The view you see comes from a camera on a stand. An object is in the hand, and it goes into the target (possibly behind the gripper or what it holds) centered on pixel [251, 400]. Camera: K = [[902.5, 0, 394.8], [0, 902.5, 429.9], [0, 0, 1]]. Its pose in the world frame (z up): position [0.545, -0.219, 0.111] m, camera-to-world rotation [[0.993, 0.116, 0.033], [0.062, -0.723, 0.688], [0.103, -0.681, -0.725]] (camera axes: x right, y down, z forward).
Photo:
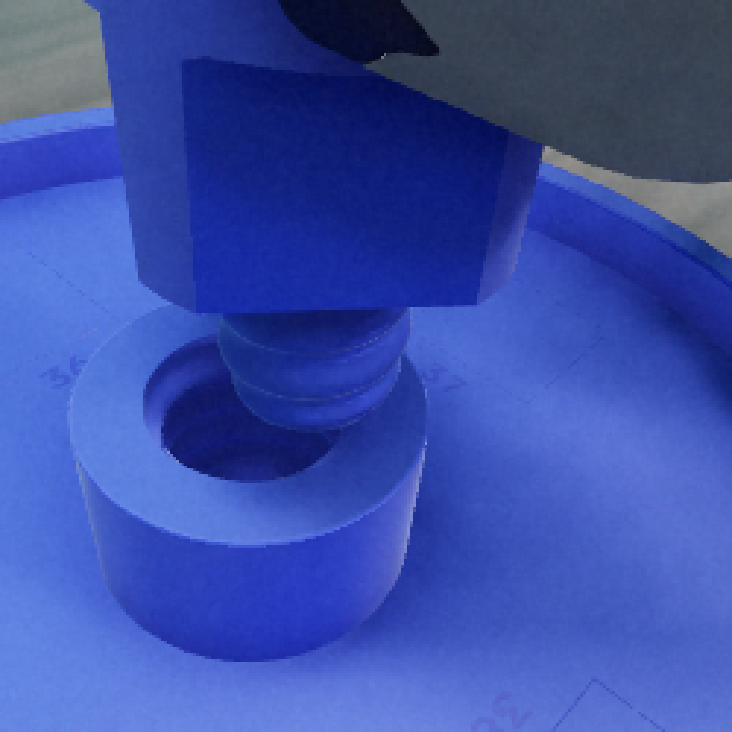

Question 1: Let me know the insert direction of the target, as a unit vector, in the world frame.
[0.00, 0.00, -1.00]
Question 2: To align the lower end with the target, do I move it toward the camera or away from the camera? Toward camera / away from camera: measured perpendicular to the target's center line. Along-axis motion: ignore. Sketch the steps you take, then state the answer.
Lower end at (308, 387), target at (251, 400)
Gap along the axis ≈ 1.7 mm
Pushed straight in, it lands at (308, 397)
Its miss has a component of 4.7 px away from the camera
Scale that way ≈ 5.75 px/mm
Offset = 4.7 / 5.75 = 0.8 mm
Answer: Toward
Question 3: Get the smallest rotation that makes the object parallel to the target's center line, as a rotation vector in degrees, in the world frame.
[1, 1, 0]
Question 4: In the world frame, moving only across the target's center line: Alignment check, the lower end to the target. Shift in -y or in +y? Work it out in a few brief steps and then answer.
Move right ≈ -6.9 mm, along [0.99, 0.14, 0.00]
Move away from the camera ≈ -0.8 mm, along [-0.14, 0.99, 0.00]
y: -6.9 × 0.14 + -0.8 × 0.99 = -1.8 mm
Answer: -y
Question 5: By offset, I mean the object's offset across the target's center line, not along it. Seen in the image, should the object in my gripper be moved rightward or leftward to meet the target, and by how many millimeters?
Leftward, 6.9 mm
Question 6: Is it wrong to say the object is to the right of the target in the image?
No
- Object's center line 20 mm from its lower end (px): (313, 251)
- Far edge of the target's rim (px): (254, 330)
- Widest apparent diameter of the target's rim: 214 px
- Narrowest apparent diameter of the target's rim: 149 px
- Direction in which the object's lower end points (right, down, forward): [-0.09, 0.69, 0.72]
